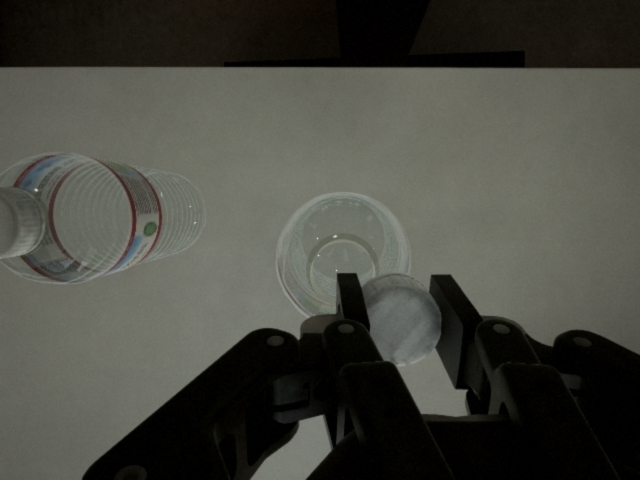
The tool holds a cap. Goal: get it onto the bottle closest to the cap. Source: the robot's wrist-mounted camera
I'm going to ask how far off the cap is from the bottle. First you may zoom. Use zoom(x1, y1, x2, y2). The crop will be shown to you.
zoom(190, 130, 490, 430)
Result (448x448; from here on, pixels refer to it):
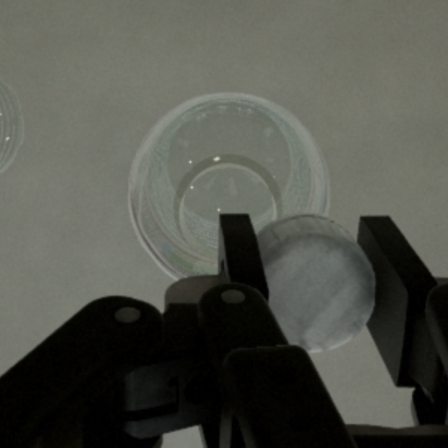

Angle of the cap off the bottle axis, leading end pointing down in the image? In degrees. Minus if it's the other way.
-8

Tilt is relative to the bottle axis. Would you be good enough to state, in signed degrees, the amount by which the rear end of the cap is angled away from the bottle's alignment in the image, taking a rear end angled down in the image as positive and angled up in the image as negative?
+8°

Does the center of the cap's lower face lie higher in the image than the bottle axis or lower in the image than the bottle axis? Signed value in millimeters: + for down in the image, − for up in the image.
+11.0

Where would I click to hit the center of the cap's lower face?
(302, 271)

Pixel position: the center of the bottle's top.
(228, 208)

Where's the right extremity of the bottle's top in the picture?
(283, 209)

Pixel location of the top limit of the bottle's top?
(228, 153)

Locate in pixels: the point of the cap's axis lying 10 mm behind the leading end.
(310, 287)

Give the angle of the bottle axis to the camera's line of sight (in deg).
8°

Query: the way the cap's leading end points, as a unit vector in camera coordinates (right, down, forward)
[-0.03, -0.21, 0.98]

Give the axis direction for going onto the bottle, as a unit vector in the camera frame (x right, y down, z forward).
[0.05, -0.07, 1.00]

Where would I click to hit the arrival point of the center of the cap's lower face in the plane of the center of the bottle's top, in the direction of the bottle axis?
(292, 249)
